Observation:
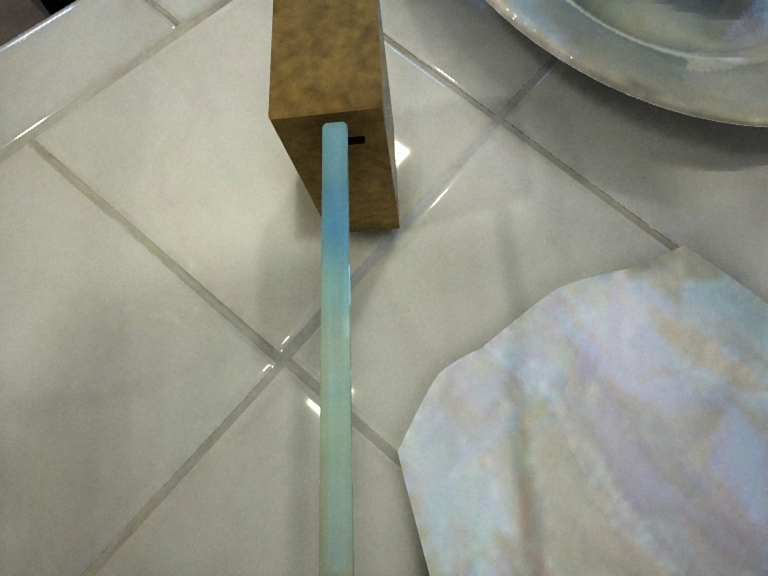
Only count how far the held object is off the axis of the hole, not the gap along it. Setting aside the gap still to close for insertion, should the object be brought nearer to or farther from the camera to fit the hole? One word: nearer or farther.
farther
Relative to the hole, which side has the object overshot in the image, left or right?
Left
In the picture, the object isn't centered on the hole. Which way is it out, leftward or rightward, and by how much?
Leftward, 3 mm
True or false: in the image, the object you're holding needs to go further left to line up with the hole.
False
